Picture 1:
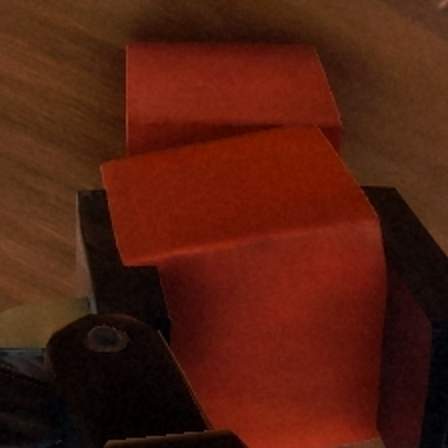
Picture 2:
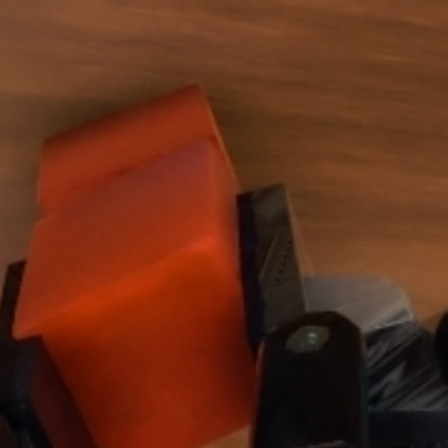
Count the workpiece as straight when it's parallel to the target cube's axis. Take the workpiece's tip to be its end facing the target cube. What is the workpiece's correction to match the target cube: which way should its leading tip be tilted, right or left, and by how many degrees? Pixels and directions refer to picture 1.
Right, 7 degrees
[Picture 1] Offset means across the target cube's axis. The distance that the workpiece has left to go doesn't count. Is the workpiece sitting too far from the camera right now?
Yes
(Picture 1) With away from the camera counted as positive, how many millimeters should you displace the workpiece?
-0.8 mm
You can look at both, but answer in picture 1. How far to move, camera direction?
0.8 mm toward the camera.
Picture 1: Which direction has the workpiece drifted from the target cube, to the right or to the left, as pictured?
It has drifted to the left.
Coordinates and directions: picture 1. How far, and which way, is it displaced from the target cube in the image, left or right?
1.4 mm left
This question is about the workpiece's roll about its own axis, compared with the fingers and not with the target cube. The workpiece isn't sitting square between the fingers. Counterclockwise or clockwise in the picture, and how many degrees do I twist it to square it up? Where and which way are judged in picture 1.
Clockwise, 11°
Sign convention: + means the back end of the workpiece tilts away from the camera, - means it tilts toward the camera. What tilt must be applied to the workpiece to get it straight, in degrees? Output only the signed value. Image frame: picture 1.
+3
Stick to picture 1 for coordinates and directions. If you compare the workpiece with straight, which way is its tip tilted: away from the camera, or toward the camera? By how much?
Away from the camera, 3 degrees
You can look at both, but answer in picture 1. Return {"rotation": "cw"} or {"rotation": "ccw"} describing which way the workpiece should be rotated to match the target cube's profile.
{"rotation": "cw"}
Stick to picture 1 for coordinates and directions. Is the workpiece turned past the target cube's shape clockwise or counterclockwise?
counterclockwise
